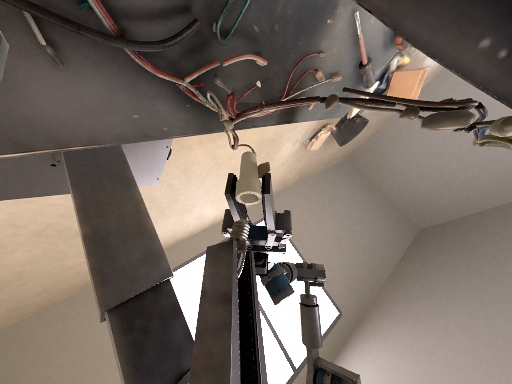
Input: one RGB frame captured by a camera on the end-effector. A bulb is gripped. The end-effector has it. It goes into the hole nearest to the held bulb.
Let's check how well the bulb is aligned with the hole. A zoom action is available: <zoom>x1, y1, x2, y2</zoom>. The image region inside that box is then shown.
<zoom>190, 160, 290, 260</zoom>
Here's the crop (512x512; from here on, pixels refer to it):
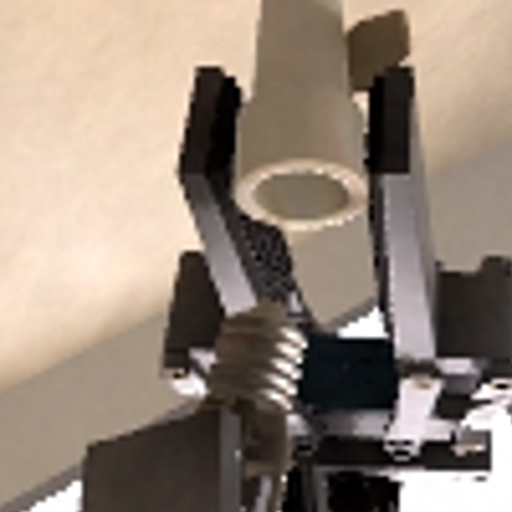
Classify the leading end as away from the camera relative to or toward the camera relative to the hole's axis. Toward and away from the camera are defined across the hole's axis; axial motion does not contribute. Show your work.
Leading end at [272, 302], hole at [300, 197]
Gap along the axis ≈ 13.6 mm
Pushed straight in, it lands at [274, 228]
Its miss has a component of 30.8 px away from the camera
Scale that way ≈ 3.01 px/mm
Offset = 30.8 / 3.01 = 10.2 mm
Answer: Away
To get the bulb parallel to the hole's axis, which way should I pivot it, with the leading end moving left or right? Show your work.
Leading end at [272, 302]
10 mm back along its center line: [256, 363]
If it were straight, that would be at [271, 363]
The difference has a component of 15.0 px left
At about 6.52 px/mm, that's 15.0 / 6.52 = 2.3 mm
Its rear end leans asin(2.3 / 10) = 13° that way, so its leading end points right
Answer: Left
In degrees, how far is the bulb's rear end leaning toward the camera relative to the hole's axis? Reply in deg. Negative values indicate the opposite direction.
-4
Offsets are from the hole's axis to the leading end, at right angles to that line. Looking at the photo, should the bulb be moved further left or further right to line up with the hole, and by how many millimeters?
Further right, 4.2 mm
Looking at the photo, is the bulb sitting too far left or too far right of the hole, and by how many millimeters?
Too far left, 4.2 mm
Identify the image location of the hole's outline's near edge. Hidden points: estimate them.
[301, 171]
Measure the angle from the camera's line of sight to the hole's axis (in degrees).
59 degrees
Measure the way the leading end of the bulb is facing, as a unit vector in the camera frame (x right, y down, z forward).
[0.21, -0.85, 0.49]
